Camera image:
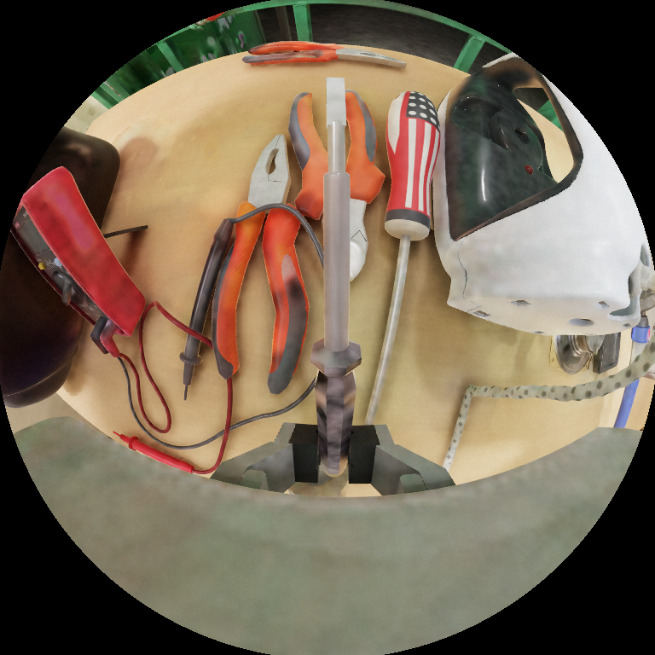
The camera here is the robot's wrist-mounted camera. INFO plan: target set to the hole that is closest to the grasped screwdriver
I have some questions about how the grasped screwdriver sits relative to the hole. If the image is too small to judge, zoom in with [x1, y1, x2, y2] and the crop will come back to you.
[270, 400, 380, 510]
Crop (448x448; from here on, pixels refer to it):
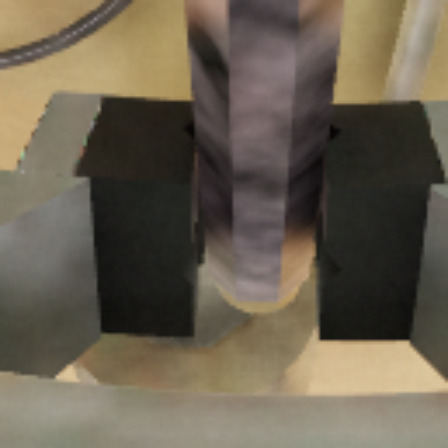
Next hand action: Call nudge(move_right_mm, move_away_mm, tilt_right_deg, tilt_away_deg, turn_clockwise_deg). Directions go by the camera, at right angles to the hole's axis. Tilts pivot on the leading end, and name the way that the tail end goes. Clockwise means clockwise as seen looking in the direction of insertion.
nudge(-8.6, 1.4, 0, 4, 0)
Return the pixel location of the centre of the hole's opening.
(186, 288)
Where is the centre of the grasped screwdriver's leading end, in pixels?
(258, 278)
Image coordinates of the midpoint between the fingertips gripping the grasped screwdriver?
(262, 154)
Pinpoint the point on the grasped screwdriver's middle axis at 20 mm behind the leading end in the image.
(260, 207)
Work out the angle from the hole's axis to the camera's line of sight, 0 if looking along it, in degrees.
26
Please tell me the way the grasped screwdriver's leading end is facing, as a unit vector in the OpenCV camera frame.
[0.01, 0.84, 0.54]
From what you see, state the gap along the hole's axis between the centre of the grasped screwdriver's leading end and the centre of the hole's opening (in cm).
0.46
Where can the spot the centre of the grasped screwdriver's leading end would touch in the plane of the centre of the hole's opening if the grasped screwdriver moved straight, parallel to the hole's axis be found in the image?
(258, 294)
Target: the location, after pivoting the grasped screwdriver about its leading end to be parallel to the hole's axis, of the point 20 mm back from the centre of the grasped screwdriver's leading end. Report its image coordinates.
(259, 195)
